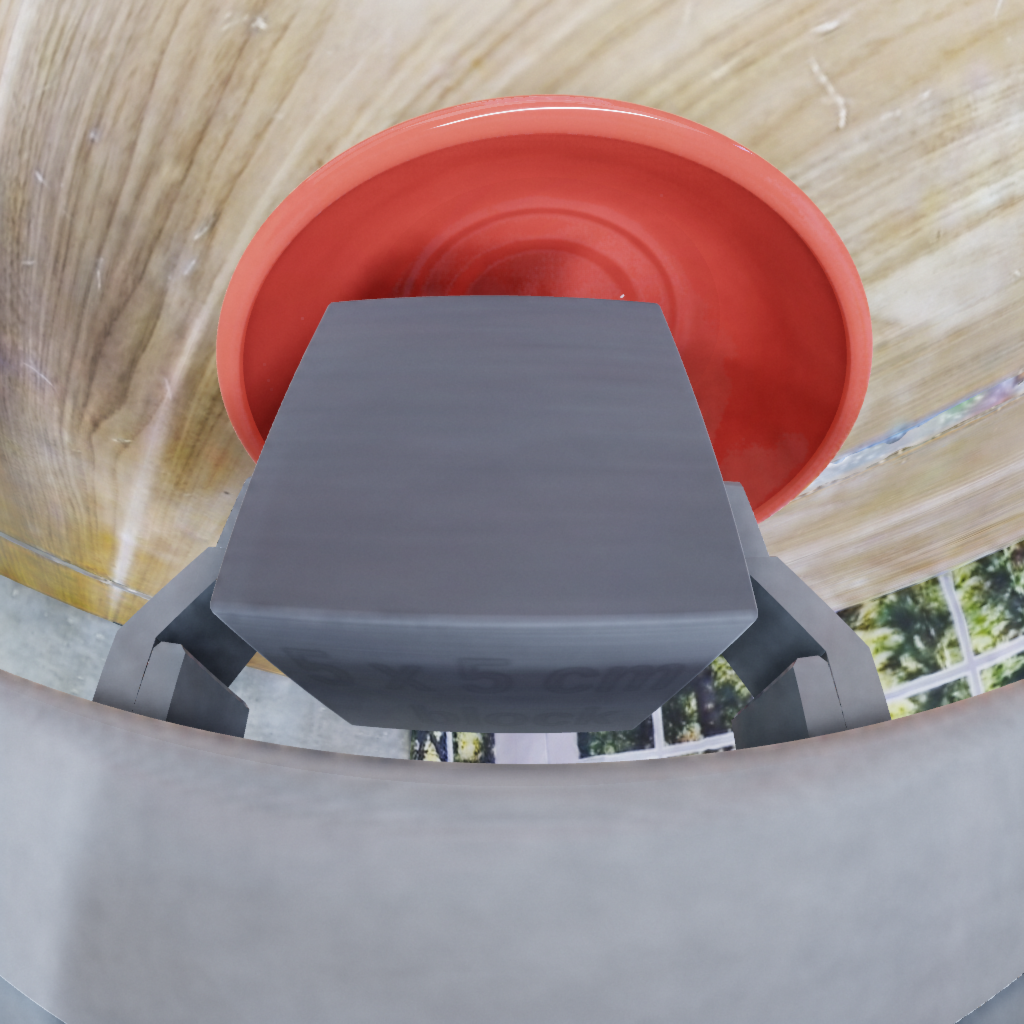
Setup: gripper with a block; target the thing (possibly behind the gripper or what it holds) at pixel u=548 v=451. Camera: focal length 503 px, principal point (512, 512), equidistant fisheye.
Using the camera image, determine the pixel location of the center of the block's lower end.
(494, 415)

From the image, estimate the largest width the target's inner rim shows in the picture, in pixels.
616 px

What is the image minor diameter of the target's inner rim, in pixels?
439 px

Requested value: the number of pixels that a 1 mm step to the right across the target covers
4.1

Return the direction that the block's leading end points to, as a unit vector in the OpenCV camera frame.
[0.00, -0.82, 0.58]

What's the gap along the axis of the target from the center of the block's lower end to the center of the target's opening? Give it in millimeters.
11.3 mm

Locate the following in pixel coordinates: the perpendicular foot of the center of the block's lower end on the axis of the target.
(549, 489)

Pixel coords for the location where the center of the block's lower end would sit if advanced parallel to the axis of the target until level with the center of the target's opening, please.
(496, 374)

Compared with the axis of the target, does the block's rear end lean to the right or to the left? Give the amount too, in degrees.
right, 0.9°

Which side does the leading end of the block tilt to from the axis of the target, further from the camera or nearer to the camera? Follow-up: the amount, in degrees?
further, 4.6°

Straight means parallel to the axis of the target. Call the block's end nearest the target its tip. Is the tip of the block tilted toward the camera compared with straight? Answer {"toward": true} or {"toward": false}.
{"toward": false}

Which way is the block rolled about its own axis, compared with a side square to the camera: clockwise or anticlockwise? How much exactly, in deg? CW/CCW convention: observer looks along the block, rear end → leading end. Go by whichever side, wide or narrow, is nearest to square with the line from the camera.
anticlockwise, 2.3°

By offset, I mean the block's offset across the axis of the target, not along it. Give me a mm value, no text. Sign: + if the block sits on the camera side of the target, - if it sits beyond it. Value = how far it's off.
26.1

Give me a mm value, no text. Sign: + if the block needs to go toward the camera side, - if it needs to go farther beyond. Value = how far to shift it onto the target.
-26.1
